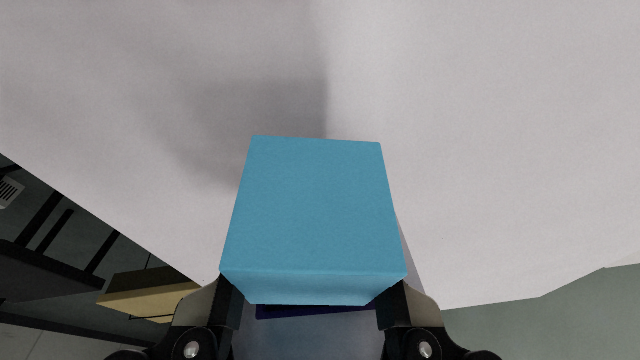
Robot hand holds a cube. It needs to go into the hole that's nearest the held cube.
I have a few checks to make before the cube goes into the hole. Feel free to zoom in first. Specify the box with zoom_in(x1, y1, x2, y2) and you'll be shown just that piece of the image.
zoom_in(170, 70, 460, 360)
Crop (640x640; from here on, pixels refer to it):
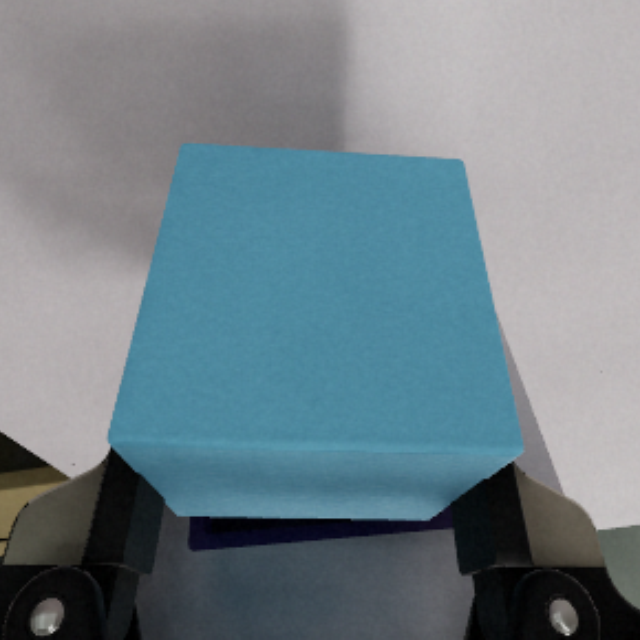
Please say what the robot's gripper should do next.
Swing the cube's tail end 6° away from the viewer, pivoting on its leading end. Roll it 5° anticlockwise, as seen from its tail end. Move the cube 3.2 mm to the right and 3.0 mm away from the viewer. Then guide it straight in.
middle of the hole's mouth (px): [317, 406]
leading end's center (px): [308, 392]
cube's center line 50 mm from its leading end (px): [319, 297]
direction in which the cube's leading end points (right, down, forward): [-0.08, 0.59, 0.80]
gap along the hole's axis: 14.1 mm
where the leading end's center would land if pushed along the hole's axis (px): [304, 414]
